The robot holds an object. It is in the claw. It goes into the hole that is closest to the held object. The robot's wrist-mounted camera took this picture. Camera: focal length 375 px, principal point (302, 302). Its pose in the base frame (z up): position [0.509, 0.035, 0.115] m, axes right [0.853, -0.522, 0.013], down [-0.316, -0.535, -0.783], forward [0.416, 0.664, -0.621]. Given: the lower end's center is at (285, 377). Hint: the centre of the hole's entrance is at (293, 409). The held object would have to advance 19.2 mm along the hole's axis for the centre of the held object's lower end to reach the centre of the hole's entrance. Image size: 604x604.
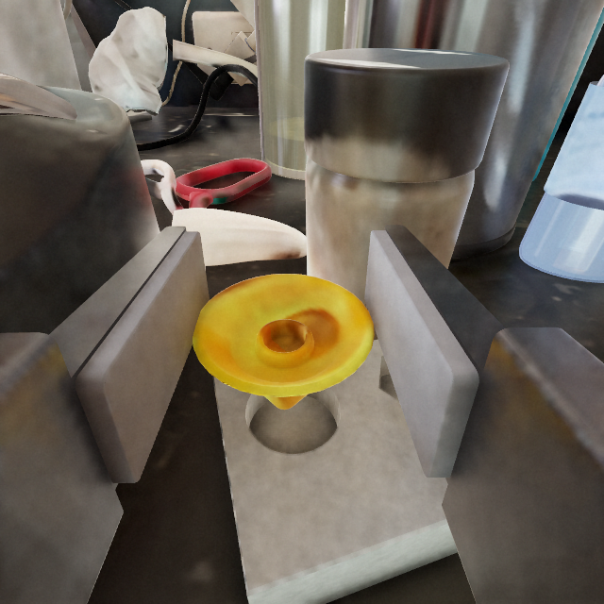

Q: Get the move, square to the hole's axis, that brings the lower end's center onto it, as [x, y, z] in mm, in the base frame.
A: [3.9, 3.2, 0.0]
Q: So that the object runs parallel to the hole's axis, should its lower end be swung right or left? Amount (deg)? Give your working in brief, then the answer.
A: Lower end at (285, 377)
10 mm back along its center line: (284, 346)
If it were straight, that would be at (285, 346)
The difference has a component of 0.3 px left
At about 4.59 px/mm, that's 0.3 / 4.59 = 0.1 mm
Its tail end leans asin(0.1 / 10) = 1° that way, so its lower end points right
Final answer: Left, 1 deg
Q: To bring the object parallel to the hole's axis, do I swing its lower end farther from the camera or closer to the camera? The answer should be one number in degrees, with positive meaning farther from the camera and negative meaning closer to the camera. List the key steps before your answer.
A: Lower end at (285, 377)
10 mm back along its center line: (284, 346)
If it were straight, that would be at (285, 346)
The difference has a component of 0.6 px farther from the camera
At about 3.27 px/mm, that's 0.6 / 3.27 = 0.2 mm
Its tail end leans asin(0.2 / 10) = 1° that way, so its lower end points closer to the camera
Final answer: 1
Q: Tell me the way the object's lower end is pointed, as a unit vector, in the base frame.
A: [0.00, -0.02, -1.00]
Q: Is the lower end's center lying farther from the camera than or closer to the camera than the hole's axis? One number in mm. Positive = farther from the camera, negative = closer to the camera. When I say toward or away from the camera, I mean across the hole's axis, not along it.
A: -4.7
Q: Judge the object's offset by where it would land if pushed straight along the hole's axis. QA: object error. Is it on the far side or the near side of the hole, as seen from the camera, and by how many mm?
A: Near side, 4.7 mm
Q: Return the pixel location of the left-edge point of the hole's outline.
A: (245, 410)
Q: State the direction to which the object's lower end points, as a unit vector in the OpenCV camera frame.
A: [0.00, 0.79, 0.61]
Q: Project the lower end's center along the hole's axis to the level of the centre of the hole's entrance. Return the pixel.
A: (286, 424)
